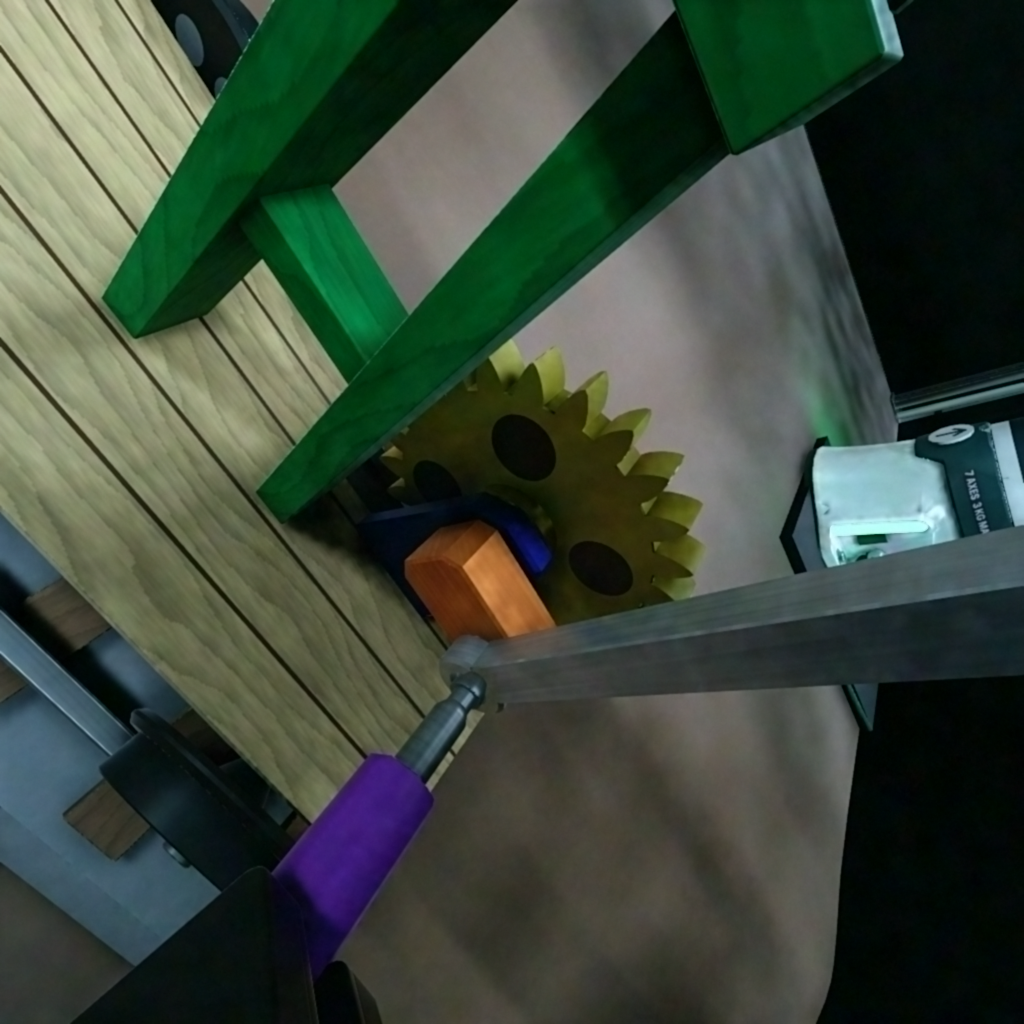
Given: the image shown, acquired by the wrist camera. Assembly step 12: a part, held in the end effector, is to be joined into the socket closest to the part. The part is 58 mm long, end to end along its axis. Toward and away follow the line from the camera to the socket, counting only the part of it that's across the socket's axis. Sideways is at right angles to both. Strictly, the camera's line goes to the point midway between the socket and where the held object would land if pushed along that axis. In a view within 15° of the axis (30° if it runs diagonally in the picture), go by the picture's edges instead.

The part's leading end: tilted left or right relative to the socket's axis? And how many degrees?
0°
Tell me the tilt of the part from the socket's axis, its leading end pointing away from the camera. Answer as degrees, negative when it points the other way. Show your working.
If it were straight, the part would be seen about 67° from end-on
It's seen about 59° from end-on
Its back end leans 67 - 59 = 8° towards the camera, so its leading end points away from the camera
Answer: 8
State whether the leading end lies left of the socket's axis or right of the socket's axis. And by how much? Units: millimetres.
Right, 0.4 mm
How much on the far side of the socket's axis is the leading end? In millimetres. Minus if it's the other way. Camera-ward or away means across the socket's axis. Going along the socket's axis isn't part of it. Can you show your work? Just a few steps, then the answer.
Leading end at [476, 680], socket at [468, 688]
Gap along the axis ≈ 1.9 mm
Pushed straight in, it lands at [483, 671]
Its miss has a component of 22.5 px towards the camera
Scale that way ≈ 2.27 px/mm
Offset = 22.5 / 2.27 = 9.9 mm
Answer: -9.9
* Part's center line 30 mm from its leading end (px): [350, 851]
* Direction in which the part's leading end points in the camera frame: [0.49, -0.49, 0.73]
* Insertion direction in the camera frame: [0.53, -0.56, 0.63]
